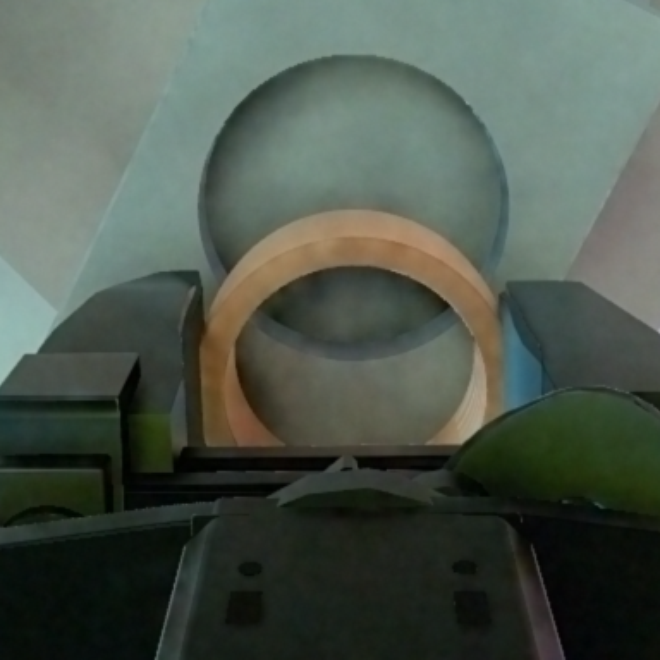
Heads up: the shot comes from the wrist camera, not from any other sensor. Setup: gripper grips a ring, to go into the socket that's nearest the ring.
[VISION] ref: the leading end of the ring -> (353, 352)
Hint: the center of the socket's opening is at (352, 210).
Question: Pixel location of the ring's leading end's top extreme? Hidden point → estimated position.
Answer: (354, 207)
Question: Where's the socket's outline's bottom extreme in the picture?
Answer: (351, 361)
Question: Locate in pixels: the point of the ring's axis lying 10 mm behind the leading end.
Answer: (354, 378)
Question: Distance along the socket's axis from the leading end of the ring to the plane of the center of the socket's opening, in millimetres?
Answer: Hard to tell from nearly end-on: roughly 0 to 14 mm. A look from the side would settle it.
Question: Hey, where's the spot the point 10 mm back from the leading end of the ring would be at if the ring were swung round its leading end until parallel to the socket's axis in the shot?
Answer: (354, 375)
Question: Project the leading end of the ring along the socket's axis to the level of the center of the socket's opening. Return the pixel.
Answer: (353, 349)
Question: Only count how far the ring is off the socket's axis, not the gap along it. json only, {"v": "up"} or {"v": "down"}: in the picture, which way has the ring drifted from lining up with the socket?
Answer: {"v": "down"}
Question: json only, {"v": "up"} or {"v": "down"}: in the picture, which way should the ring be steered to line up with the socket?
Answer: {"v": "up"}
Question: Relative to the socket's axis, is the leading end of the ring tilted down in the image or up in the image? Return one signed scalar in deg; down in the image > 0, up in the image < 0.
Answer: -3
